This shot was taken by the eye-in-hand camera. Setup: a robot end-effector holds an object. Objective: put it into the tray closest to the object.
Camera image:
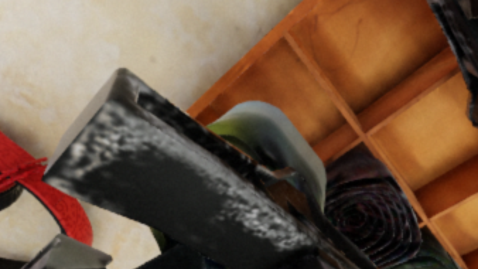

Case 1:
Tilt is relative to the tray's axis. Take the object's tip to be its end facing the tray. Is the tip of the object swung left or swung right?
It's swung right.
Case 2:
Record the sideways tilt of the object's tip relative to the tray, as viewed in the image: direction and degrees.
Right, 4°
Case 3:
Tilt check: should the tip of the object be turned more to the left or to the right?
left
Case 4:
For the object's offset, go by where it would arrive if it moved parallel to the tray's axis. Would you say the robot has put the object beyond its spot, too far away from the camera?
Yes
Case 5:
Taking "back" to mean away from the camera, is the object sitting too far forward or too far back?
too far back
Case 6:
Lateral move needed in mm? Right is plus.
5 mm
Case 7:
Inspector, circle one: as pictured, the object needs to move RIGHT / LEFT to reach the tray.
Right
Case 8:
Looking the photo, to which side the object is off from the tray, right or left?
Left
